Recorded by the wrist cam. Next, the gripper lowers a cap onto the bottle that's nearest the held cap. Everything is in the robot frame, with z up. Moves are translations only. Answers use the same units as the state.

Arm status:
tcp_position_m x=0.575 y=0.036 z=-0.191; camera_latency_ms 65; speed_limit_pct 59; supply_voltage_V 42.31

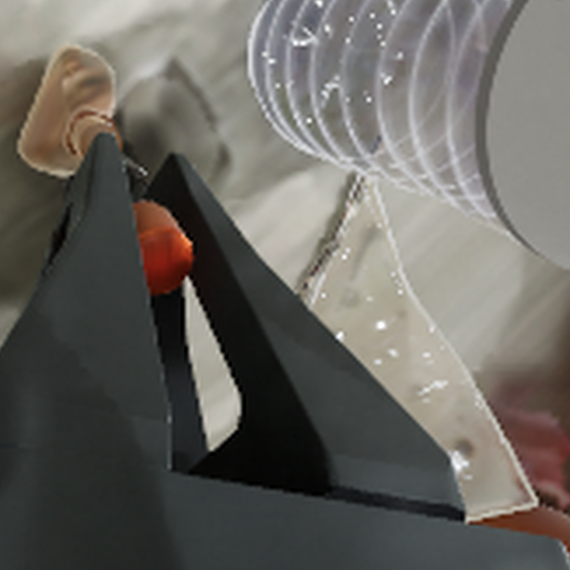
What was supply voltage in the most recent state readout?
42.31 V

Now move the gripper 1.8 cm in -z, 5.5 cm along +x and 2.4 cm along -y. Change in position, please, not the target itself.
x=0.055 y=-0.024 z=-0.018
